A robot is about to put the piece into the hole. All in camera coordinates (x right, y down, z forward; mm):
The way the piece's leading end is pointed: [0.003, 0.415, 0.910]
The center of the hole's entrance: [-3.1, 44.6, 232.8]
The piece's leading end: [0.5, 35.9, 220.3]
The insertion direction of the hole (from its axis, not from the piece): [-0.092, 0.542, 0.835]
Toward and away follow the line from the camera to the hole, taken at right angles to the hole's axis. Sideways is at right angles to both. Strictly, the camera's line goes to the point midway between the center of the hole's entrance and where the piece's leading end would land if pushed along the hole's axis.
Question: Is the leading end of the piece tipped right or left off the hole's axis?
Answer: Right
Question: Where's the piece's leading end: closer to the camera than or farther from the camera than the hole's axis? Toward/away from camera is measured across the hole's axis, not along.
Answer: Farther
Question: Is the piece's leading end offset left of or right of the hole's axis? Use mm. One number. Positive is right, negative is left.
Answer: 2.0
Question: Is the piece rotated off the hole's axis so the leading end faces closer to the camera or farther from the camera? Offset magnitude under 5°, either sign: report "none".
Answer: Farther
